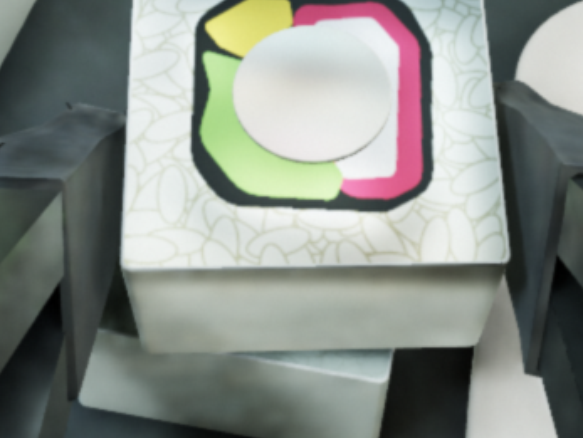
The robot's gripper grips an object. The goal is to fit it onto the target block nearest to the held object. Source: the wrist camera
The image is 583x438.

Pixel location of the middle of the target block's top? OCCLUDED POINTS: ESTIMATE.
[255, 211]
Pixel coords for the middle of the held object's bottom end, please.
[308, 197]
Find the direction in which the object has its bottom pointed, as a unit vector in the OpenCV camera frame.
[-0.06, 0.48, 0.88]
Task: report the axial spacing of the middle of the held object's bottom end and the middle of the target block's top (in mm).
4 mm
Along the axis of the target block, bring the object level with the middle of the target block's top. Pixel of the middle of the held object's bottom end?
[307, 213]
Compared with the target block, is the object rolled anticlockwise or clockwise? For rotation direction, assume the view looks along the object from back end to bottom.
anticlockwise
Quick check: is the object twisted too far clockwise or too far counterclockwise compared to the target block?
counterclockwise
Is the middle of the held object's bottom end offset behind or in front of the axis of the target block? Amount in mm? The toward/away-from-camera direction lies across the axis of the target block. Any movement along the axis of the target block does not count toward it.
0 mm
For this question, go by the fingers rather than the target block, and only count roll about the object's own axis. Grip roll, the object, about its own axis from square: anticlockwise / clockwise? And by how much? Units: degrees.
anticlockwise, 1 degree
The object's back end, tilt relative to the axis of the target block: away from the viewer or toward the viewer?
toward
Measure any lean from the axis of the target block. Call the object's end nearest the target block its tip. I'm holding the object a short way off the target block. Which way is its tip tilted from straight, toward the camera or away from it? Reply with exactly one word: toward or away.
away
